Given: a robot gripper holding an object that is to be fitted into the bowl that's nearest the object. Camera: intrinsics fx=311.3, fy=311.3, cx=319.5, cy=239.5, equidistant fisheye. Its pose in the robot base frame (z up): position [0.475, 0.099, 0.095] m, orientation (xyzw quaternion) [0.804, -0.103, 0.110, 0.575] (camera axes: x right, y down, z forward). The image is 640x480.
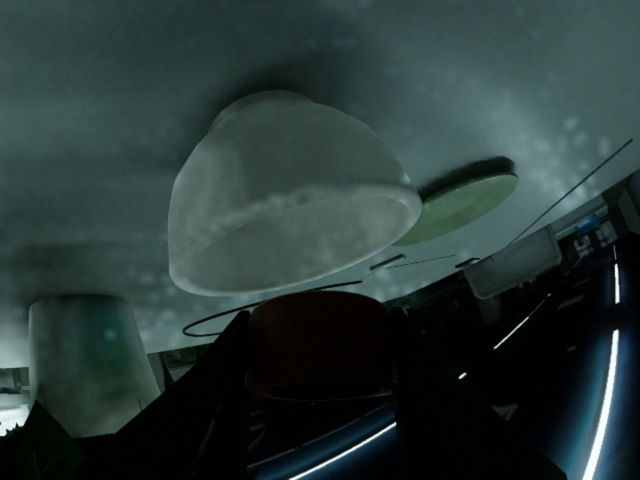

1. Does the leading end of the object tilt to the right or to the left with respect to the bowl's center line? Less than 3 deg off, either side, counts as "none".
Right

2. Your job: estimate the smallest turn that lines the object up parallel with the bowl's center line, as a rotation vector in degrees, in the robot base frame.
[18, 15, 0]

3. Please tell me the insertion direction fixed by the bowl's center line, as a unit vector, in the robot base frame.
[0.00, 0.00, -1.00]

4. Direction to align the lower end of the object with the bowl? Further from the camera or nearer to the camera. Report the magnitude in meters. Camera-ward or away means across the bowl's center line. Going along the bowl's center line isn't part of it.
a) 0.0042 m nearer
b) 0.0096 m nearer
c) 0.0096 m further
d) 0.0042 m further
d

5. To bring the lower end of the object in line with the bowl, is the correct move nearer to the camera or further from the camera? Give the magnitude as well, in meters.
Further, 0.0042 m

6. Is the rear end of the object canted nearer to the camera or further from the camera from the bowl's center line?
Nearer

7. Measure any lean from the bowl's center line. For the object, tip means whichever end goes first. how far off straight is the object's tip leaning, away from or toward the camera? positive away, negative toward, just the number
+18°

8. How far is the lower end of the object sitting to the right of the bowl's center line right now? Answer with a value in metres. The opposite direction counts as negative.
-0.0003

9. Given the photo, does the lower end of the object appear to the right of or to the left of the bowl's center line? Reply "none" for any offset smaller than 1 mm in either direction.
none
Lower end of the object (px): (319, 319)
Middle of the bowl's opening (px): (301, 257)
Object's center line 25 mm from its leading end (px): (321, 390)
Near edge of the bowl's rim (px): (287, 210)
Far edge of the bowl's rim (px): (308, 280)
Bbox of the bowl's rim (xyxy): [186, 197, 410, 294]
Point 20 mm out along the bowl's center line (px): (317, 308)
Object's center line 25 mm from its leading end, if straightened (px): (341, 386)
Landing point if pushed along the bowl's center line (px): (300, 254)
